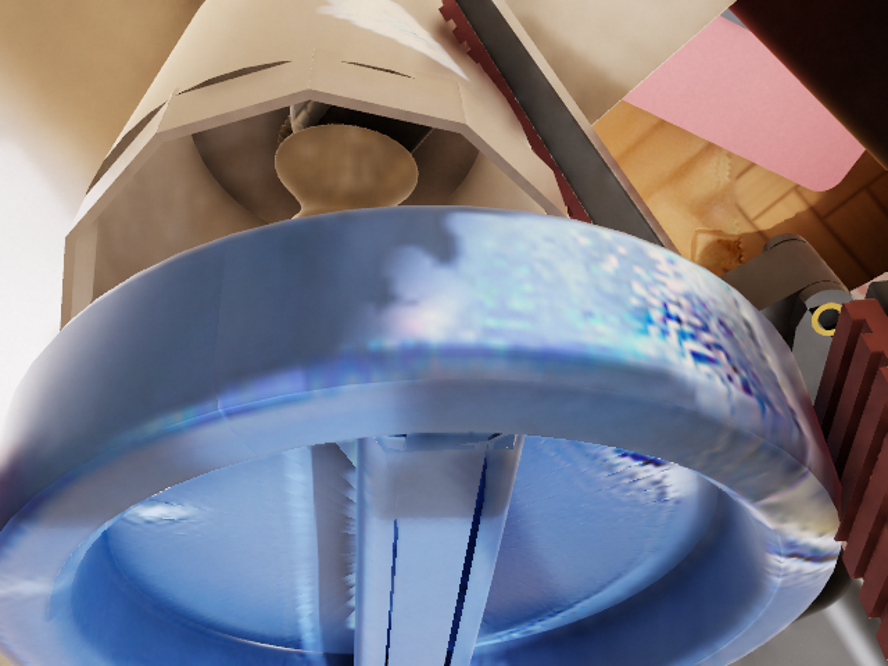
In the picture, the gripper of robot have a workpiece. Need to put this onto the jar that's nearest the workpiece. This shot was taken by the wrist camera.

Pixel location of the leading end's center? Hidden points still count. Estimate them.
[413, 475]

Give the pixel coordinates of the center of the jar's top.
[329, 346]

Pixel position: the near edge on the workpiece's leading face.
[439, 196]

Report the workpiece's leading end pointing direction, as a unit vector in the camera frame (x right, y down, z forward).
[-0.08, -0.78, 0.62]

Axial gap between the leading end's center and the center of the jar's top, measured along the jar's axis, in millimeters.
34 mm

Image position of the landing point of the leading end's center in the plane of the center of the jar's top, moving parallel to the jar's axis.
[404, 310]

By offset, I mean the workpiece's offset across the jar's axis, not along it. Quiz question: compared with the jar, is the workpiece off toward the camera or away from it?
Toward it

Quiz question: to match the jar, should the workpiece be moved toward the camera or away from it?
Away from it

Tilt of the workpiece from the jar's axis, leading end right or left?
left

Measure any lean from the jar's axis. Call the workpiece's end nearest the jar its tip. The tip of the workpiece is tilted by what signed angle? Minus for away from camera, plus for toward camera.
+17°

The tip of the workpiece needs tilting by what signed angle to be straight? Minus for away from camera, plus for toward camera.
-17°
